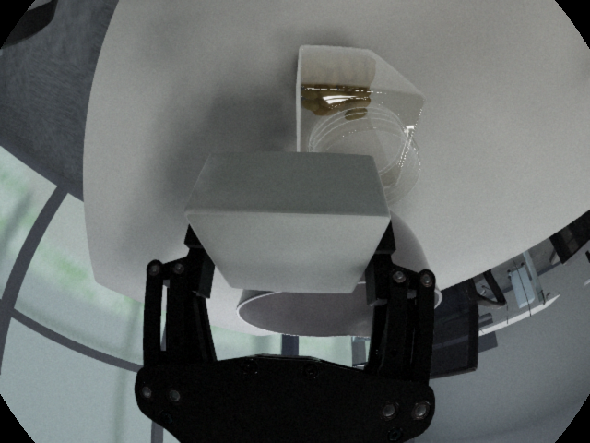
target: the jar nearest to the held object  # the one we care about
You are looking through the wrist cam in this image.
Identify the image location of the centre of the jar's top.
x=367, y=177

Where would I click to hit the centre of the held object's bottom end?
x=291, y=208

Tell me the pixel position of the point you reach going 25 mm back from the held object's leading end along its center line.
x=287, y=262

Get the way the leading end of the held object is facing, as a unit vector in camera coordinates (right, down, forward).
[0.05, -0.80, 0.60]

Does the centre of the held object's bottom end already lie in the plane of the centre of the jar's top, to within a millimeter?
no

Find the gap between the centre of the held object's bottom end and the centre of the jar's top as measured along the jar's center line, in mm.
5.1 mm

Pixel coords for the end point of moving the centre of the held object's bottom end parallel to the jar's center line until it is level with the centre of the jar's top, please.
x=292, y=199

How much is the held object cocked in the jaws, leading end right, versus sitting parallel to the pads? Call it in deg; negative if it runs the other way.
0

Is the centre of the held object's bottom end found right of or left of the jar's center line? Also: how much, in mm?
left, 31.7 mm

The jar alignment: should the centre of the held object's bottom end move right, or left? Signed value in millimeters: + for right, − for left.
+31.7

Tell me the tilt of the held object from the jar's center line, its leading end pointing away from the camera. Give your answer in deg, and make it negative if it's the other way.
0

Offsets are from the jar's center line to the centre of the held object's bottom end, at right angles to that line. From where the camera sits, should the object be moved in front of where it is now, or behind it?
in front

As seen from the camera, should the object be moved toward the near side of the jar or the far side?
near

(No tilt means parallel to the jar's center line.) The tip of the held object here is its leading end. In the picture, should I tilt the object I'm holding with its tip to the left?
Yes
